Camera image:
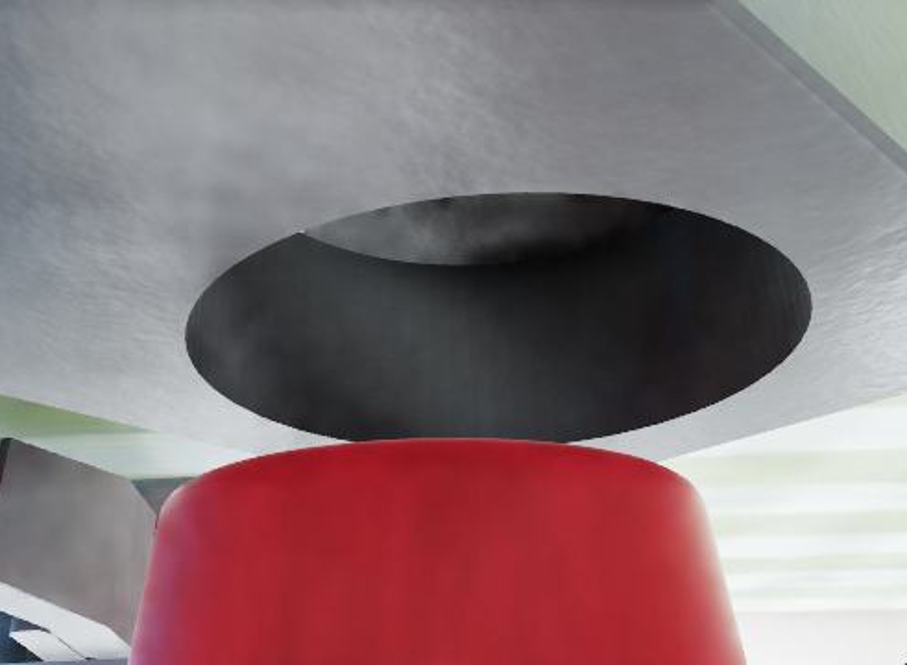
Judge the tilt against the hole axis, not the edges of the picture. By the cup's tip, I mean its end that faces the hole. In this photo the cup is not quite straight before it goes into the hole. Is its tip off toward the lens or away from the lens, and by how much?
Toward the lens, 3°
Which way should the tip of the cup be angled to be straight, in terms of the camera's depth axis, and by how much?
Away from the camera, 3°
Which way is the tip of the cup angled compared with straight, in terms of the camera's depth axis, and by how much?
Toward the camera, 3°
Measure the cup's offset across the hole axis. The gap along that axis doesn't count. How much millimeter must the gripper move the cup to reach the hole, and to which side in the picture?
6.1 mm to the right
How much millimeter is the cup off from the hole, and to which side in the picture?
6.1 mm to the left
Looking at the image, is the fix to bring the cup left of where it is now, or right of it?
The fix is to bring it right.
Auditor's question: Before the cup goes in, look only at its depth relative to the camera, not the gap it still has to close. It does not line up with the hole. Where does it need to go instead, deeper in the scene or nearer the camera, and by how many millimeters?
Nearer the camera, 5.1 mm
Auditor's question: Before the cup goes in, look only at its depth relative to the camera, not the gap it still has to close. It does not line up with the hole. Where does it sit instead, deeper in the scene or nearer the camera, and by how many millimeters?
Deeper in the scene, 5.1 mm
